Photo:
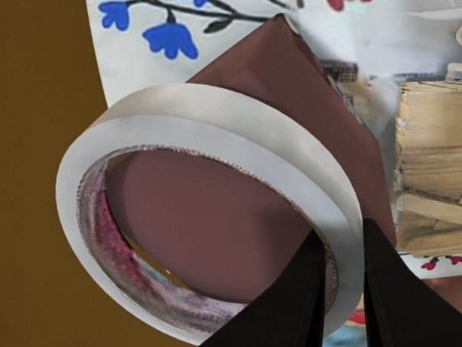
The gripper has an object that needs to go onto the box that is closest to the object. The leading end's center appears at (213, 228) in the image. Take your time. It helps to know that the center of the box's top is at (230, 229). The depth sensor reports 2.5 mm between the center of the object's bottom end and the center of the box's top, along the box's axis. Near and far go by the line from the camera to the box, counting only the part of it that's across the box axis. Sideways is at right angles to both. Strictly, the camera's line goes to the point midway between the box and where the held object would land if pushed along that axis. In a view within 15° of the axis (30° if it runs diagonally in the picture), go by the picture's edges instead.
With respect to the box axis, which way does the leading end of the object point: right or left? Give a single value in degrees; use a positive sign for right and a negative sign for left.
1
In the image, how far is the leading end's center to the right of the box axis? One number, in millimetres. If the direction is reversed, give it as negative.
-5.2
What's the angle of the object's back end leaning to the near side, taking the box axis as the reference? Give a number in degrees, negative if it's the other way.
0
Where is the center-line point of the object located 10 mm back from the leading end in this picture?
(205, 250)
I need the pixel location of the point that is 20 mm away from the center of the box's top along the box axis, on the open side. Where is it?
(216, 276)
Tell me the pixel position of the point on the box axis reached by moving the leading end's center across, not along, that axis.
(228, 235)
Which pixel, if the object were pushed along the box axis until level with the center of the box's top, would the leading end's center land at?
(215, 223)
